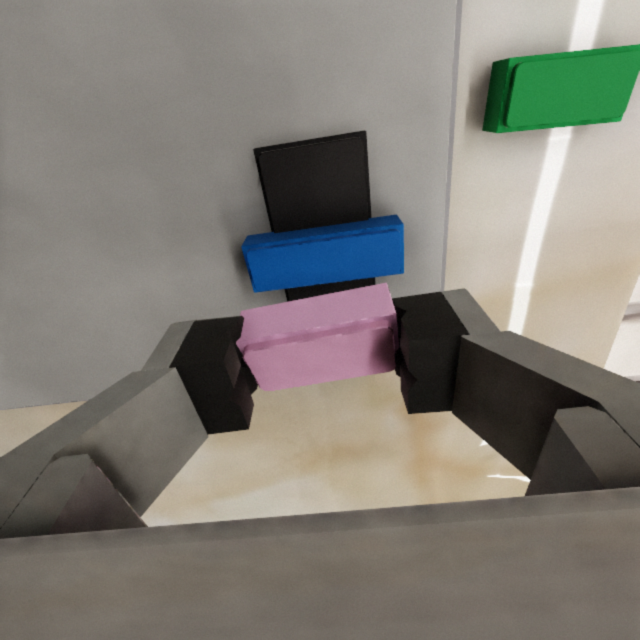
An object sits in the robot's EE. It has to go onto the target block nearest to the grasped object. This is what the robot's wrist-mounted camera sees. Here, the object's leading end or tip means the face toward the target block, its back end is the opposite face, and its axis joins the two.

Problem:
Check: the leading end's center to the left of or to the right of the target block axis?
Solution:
left
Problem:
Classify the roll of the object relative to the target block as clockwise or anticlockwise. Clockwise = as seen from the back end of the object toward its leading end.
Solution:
anticlockwise
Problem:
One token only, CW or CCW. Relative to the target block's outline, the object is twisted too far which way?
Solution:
CCW
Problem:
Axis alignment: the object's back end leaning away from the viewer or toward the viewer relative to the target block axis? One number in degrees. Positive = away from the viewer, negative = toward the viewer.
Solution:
9.7
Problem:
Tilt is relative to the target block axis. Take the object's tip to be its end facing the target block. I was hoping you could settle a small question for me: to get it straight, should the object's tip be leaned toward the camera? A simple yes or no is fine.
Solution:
No
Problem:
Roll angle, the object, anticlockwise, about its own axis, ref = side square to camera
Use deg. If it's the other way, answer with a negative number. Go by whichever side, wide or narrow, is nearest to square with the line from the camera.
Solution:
10.2
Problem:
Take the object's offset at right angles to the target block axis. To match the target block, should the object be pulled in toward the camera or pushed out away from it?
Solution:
Pulled in
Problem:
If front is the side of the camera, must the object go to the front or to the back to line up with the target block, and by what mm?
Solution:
To the front, 2 mm.
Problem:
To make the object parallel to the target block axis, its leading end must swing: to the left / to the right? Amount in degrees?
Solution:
1.5 degrees right
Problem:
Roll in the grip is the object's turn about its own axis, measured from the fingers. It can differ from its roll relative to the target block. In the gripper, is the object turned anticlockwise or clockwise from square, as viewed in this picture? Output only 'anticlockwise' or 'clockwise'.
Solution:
anticlockwise
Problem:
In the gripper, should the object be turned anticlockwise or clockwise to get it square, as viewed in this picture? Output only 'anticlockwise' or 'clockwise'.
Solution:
clockwise
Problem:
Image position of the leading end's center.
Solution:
[319, 323]
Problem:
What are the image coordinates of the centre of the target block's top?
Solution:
[324, 262]
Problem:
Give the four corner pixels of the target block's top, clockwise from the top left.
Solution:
[243, 251], [401, 229], [402, 274], [255, 293]
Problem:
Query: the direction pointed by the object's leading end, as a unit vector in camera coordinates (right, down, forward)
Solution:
[-0.04, -0.67, 0.74]
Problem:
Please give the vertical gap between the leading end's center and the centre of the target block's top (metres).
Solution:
0.030
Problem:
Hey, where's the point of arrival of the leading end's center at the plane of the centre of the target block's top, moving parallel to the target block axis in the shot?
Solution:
[319, 268]
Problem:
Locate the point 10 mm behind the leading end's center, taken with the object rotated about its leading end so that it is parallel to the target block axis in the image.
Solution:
[320, 350]
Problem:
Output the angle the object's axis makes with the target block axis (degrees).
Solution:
9.8
